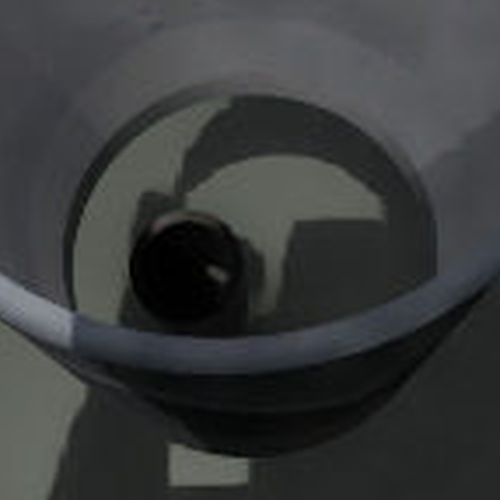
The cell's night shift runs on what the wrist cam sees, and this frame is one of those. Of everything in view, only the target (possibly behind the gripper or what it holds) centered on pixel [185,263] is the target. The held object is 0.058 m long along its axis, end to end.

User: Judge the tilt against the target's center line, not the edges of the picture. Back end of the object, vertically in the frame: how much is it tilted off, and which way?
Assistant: 6°, up

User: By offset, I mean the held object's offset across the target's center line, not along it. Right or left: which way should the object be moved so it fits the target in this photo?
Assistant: left
